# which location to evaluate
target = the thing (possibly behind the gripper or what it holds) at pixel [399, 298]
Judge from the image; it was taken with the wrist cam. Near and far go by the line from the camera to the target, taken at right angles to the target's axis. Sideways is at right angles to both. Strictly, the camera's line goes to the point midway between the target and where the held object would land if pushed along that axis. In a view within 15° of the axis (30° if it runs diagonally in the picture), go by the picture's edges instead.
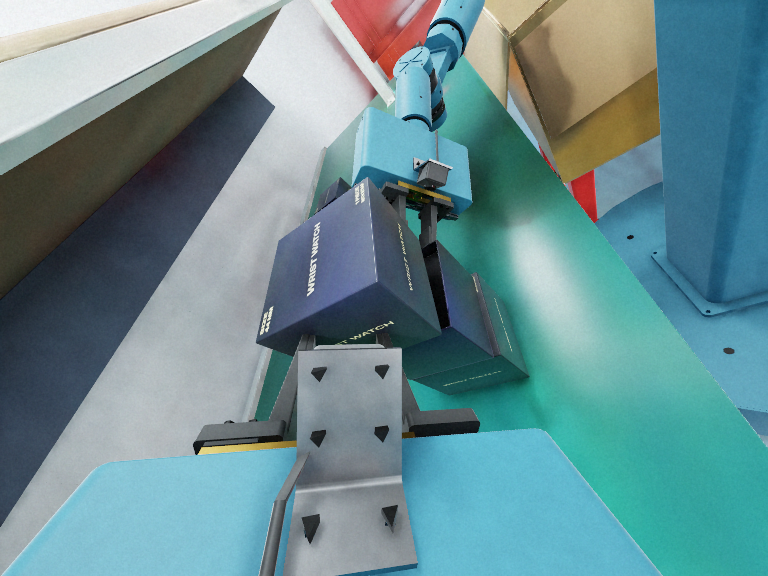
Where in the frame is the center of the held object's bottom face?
(379, 303)
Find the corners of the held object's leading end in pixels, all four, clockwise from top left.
(338, 282), (419, 239), (442, 334), (336, 373)
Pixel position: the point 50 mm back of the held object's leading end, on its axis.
(338, 273)
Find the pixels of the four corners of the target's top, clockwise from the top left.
(365, 279), (437, 238), (452, 327), (360, 360)
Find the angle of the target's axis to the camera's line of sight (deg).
49°
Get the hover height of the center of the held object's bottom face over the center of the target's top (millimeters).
15.3 mm
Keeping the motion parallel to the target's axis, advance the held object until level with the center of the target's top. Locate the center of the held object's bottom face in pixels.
(391, 310)
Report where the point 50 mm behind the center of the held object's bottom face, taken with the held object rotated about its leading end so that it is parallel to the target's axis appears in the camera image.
(332, 273)
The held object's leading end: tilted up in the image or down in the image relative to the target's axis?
Down
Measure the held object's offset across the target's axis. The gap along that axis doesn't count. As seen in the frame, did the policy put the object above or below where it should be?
Below
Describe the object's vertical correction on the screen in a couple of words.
Move it up
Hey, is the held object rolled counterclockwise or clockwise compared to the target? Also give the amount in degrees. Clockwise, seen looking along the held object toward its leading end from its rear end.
Counterclockwise, 4°
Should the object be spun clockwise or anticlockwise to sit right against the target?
clockwise
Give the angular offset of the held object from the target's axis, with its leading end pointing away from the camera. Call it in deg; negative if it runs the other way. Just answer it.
+7
